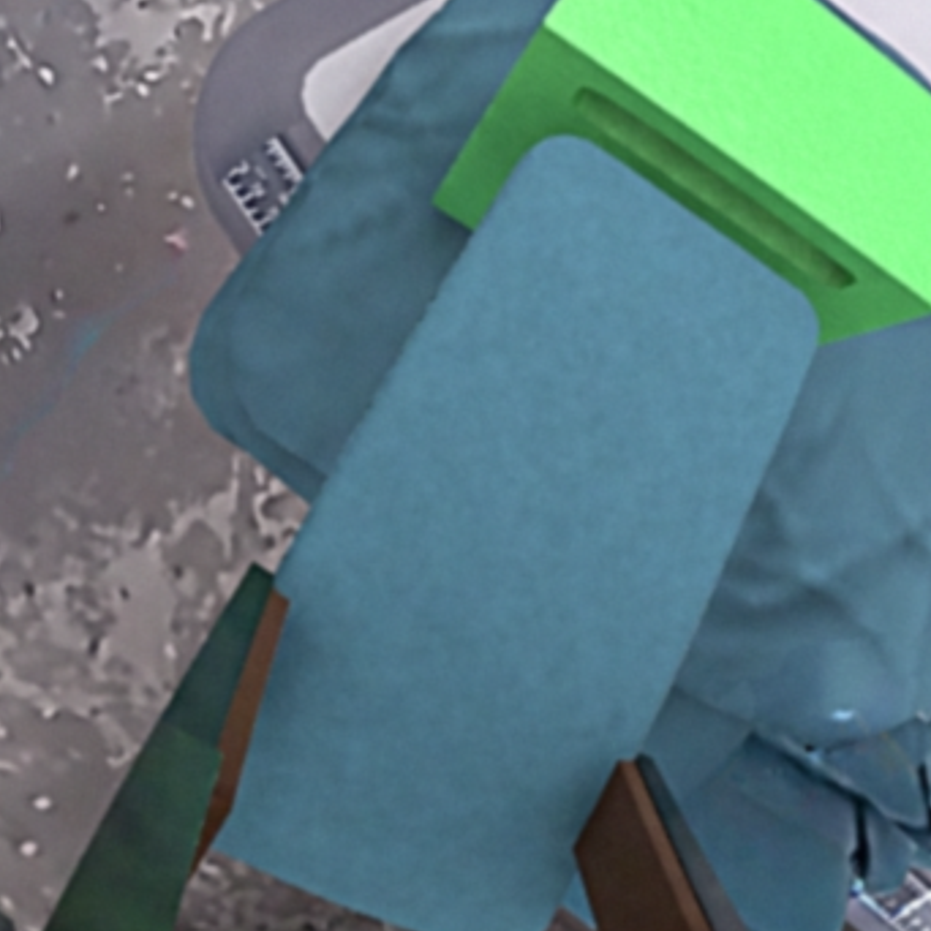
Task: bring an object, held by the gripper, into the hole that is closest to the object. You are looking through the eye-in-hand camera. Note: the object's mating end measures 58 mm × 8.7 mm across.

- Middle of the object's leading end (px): (690, 224)
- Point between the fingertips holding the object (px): (434, 719)
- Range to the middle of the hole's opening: 15.1 cm
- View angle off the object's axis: 62 degrees
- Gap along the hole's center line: 8.9 mm
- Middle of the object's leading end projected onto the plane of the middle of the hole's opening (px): (712, 182)
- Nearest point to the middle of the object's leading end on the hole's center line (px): (698, 235)
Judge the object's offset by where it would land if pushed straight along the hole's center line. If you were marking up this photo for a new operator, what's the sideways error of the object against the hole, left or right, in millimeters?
Left, 1.9 mm
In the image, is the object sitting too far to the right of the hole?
No
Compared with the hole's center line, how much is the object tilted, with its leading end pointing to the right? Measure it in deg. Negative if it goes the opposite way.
0
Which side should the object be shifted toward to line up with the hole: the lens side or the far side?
the far side
